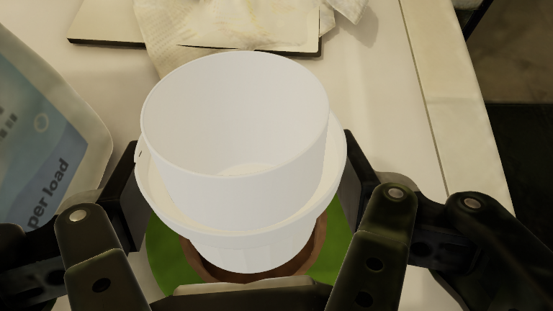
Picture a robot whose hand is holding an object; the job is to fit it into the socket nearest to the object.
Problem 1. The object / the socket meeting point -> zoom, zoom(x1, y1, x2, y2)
zoom(70, 1, 380, 311)
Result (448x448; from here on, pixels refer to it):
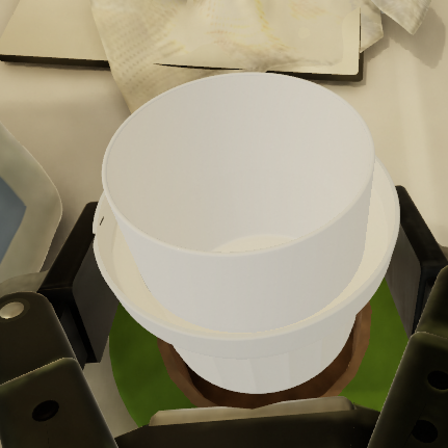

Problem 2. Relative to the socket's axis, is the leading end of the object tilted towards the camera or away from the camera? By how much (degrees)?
towards, 12 degrees

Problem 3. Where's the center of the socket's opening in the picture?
(264, 311)

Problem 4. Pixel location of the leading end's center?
(262, 305)

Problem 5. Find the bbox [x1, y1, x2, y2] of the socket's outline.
[166, 225, 360, 415]

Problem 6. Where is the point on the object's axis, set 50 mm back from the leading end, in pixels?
(246, 196)

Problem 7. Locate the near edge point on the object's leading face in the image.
(279, 393)

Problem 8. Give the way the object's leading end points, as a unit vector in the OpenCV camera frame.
[0.02, 0.65, 0.76]

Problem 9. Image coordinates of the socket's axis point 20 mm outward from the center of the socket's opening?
(260, 290)

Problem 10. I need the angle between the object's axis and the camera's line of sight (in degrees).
31 degrees

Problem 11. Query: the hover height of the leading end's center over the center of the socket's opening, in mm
6 mm

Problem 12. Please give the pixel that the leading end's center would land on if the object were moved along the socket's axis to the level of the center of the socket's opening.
(263, 311)

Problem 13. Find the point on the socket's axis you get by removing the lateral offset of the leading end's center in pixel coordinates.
(263, 305)

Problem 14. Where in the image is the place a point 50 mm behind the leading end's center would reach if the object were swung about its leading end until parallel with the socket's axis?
(249, 235)
